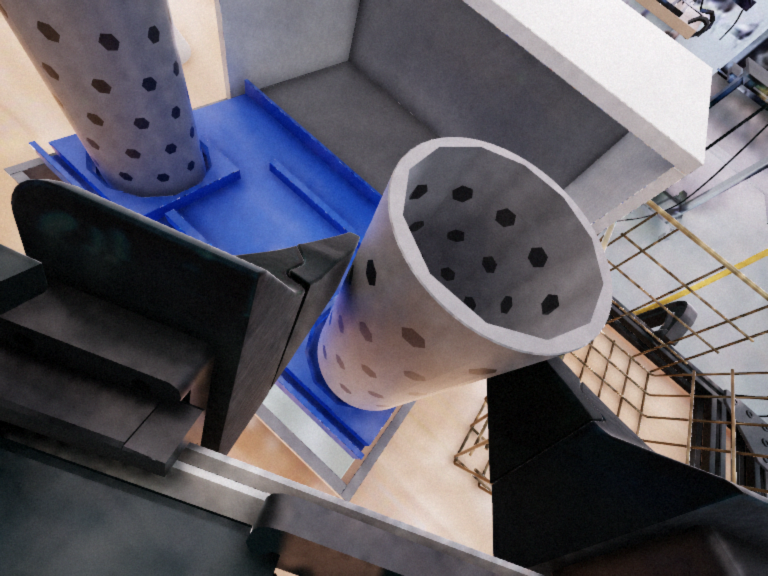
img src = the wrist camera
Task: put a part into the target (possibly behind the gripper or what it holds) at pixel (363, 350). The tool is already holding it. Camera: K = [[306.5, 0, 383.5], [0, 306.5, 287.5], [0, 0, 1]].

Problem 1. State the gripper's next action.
Move the part 7 mm toward the top of the picture. Then guide it straight in.
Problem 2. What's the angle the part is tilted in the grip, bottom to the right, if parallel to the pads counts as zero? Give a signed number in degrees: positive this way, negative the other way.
0
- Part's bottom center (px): (373, 351)
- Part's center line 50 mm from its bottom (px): (410, 318)
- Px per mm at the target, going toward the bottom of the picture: 1.6
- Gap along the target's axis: 24 mm
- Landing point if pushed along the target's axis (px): (361, 362)
